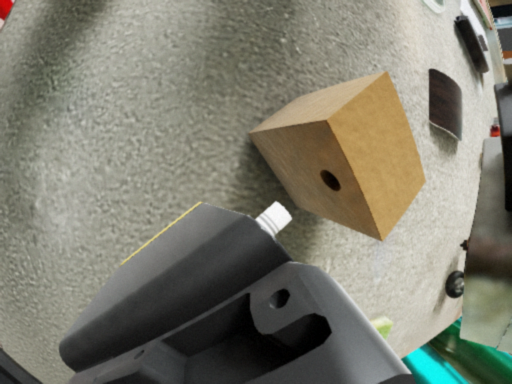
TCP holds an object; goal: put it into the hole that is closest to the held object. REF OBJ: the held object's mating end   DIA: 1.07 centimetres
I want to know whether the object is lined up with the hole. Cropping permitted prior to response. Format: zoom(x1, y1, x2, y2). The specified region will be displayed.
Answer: zoom(260, 120, 380, 240)
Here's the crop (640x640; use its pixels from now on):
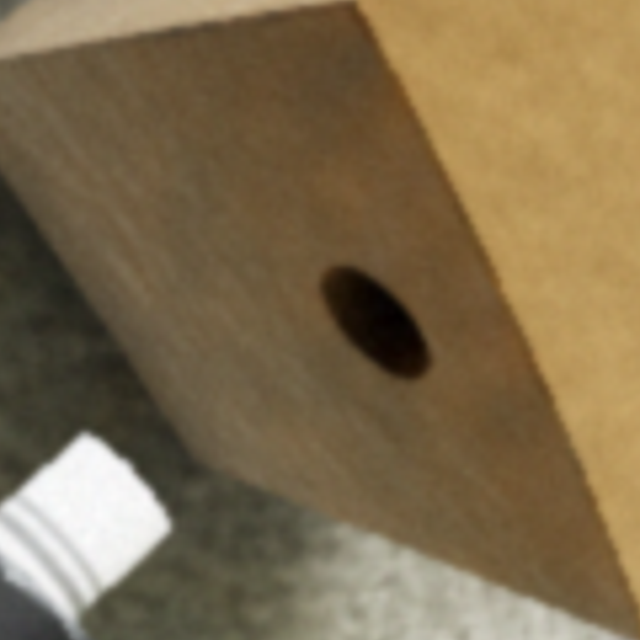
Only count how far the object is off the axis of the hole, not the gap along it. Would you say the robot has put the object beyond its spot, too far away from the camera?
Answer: No
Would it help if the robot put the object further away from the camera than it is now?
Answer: Yes
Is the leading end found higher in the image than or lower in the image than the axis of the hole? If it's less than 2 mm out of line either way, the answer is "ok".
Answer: Higher
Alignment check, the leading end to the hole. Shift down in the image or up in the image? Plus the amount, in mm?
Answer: Down, 4.7 mm
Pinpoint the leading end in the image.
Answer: x=124, y=485
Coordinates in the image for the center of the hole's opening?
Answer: x=374, y=323
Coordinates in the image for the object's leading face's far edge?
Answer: x=114, y=496
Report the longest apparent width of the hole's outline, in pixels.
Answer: 146 px
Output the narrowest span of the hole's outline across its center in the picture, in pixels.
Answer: 64 px
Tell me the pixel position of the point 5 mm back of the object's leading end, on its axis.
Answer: x=80, y=525
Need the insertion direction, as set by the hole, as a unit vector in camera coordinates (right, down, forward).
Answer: [0.75, -0.64, 0.19]
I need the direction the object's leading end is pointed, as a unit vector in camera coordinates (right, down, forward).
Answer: [0.75, -0.63, 0.19]
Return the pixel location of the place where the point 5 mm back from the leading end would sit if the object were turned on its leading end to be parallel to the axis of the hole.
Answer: x=80, y=525
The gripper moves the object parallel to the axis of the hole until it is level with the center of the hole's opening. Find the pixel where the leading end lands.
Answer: x=359, y=267
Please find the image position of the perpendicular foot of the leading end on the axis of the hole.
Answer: x=150, y=535
